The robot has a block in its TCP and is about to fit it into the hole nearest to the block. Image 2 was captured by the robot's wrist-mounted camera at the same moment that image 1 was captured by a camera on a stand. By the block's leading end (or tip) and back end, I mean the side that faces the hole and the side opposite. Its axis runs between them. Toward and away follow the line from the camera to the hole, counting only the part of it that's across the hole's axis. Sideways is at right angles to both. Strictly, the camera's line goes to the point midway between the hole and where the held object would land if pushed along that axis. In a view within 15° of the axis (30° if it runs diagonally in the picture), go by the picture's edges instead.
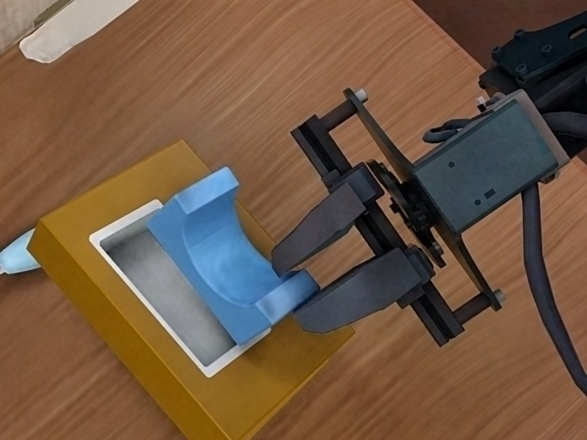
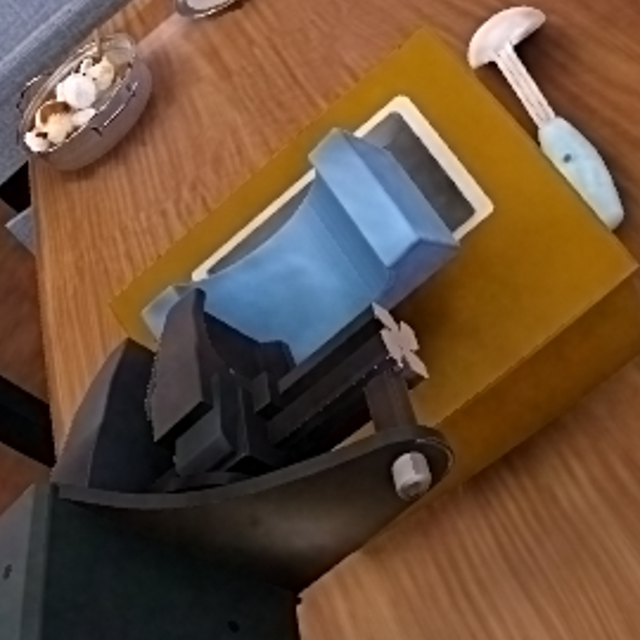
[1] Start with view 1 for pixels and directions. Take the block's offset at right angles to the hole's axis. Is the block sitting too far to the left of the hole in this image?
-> No
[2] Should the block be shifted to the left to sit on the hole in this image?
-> Yes
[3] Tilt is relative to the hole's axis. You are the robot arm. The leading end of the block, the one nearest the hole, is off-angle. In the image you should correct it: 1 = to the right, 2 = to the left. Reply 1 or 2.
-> 1
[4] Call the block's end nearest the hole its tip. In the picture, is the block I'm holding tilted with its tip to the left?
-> Yes
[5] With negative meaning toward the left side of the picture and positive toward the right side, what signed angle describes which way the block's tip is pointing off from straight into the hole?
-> -6°
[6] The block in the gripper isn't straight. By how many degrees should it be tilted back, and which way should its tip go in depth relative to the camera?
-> 3°, tip toward the camera
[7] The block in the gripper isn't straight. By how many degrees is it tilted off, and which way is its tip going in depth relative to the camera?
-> 3°, tip away from the camera
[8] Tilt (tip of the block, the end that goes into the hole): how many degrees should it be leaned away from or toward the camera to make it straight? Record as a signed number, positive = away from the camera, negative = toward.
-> -3°
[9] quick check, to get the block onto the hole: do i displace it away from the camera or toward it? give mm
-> toward the camera, 8.3 mm
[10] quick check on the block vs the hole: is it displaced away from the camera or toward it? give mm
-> away from the camera, 8.3 mm
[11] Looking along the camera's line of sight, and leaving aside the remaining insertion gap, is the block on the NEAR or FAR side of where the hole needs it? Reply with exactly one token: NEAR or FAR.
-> FAR
